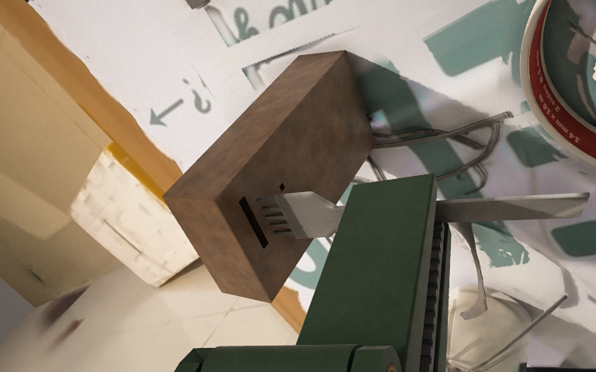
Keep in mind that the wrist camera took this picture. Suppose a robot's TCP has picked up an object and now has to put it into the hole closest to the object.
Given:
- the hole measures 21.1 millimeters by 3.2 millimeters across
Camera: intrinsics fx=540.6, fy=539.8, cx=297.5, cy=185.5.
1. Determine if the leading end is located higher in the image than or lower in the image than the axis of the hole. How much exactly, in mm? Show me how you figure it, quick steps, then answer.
Leading end at (264, 216), hole at (254, 223)
Gap along the axis ≈ 1.5 mm
Pushed straight in, it lands at (261, 216)
Its miss has a component of 7.7 px toward the top of the picture
Scale that way ≈ 3.06 px/mm
Offset = 7.7 / 3.06 = 2.5 mm
So: Higher, 2.5 mm
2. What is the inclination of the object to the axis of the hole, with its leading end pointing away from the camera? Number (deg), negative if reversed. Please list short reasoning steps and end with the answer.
If it were straight, the object would be seen about 51° from end-on
It's seen about 56° from end-on
Its back end leans 56 - 51 = 5° further from the camera, so its leading end points nearer to the camera
So: -5
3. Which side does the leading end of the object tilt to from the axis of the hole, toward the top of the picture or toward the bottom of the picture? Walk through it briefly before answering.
Leading end at (264, 216)
50 mm back along its center line: (412, 211)
If it were straight, that would be at (406, 231)
The difference has a component of 20.5 px toward the top of the picture
At about 3.6 px/mm, that's 20.5 / 3.6 = 5.7 mm
Its back end leans asin(5.7 / 50) = 7° that way, so its leading end points toward the bottom of the picture
So: Down
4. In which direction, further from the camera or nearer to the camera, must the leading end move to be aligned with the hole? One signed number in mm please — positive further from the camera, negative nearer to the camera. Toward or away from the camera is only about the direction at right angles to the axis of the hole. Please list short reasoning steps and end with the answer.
Leading end at (264, 216), hole at (254, 223)
Gap along the axis ≈ 1.5 mm
Pushed straight in, it lands at (261, 216)
Its miss has a component of 6.2 px further from the camera
Scale that way ≈ 1.95 px/mm
Offset = 6.2 / 1.95 = 3.2 mm
So: -3.2
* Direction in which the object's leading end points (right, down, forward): [-0.86, 0.06, 0.51]
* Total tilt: 8°
